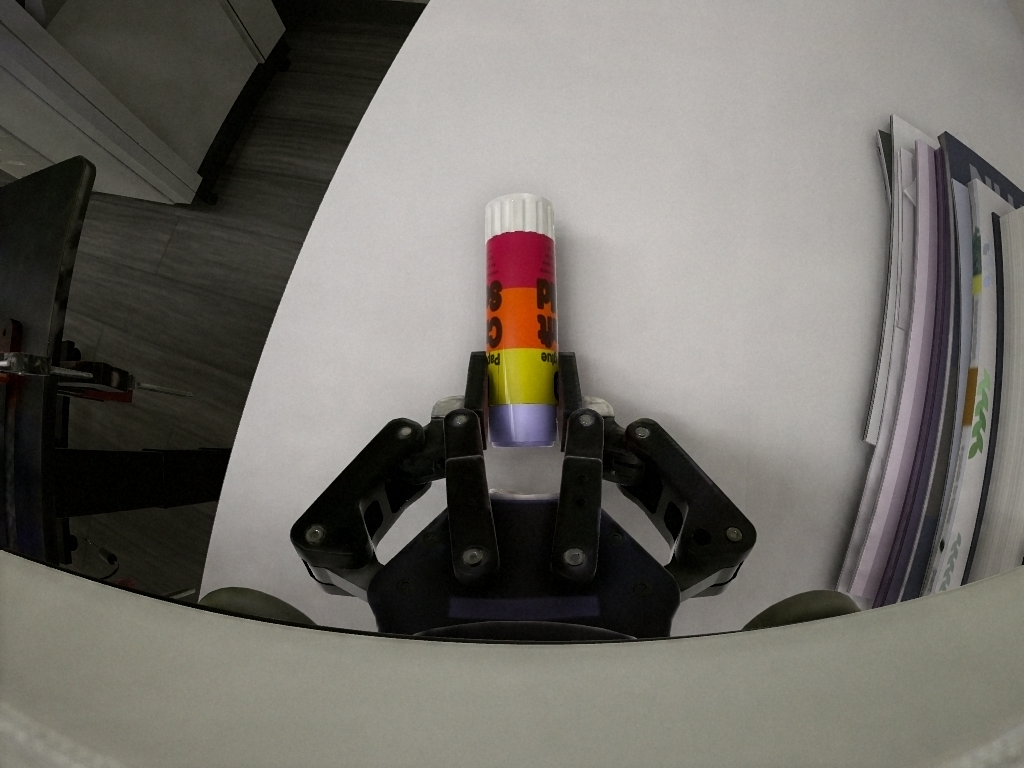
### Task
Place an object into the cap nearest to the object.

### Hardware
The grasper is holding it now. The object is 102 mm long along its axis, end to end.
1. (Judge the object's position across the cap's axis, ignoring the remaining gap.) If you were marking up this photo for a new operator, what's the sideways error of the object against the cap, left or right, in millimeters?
Left, 3.8 mm
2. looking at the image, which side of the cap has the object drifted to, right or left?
left
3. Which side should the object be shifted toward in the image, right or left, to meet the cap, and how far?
Right, 3.8 mm
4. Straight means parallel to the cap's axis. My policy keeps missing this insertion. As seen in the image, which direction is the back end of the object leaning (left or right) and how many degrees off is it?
Left, 11 degrees
